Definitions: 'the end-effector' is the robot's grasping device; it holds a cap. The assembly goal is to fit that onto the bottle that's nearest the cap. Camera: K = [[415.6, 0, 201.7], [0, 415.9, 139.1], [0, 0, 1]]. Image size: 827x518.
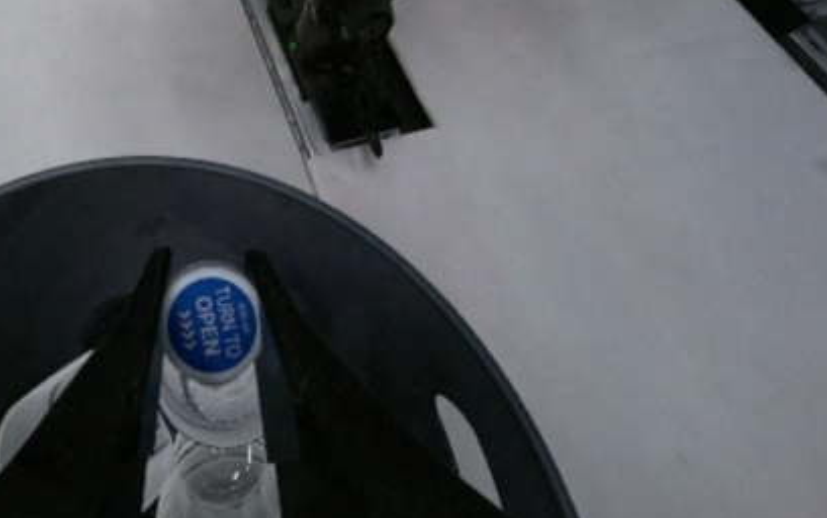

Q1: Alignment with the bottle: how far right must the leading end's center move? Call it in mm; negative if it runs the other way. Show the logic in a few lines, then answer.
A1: Leading end at (210, 312), bottle at (229, 379)
Gap along the axis ≈ 7.0 mm
Pushed straight on, it lands at (209, 312)
Its miss has a component of 18.7 px left
Scale that way ≈ 3.14 px/mm
Offset = 18.7 / 3.14 = 6.0 mm
Answer: 6.0
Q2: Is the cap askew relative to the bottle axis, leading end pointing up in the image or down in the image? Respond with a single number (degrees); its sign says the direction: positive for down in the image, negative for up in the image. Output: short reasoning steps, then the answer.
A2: Leading end at (210, 312)
10 mm back along its center line: (211, 319)
If it were straight, that would be at (210, 312)
The difference has a component of 6.7 px down in the image
At about 3.77 px/mm, that's 6.7 / 3.77 = 1.8 mm
Its rear end leans asin(1.8 / 10) = 10° that way, so its leading end points up in the image
Answer: -10
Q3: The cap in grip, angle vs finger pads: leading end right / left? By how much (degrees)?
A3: 0°
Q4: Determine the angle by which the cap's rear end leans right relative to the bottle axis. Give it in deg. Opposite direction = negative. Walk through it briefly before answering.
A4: Leading end at (210, 312)
10 mm back along its center line: (211, 319)
If it were straight, that would be at (210, 312)
The difference has a component of 0.5 px right
At about 3.47 px/mm, that's 0.5 / 3.47 = 0.1 mm
Its rear end leans asin(0.1 / 10) = 1° that way, so its leading end points left
Answer: 1
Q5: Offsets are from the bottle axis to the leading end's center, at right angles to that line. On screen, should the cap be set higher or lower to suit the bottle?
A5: lower
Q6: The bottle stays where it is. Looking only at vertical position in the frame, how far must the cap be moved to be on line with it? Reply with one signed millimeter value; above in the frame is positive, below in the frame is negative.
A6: -19.2 mm
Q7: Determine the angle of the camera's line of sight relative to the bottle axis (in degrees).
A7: 9
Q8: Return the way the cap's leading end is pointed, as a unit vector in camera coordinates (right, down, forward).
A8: [-0.02, 0.21, 0.98]
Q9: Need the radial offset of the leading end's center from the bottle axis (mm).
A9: 20.1
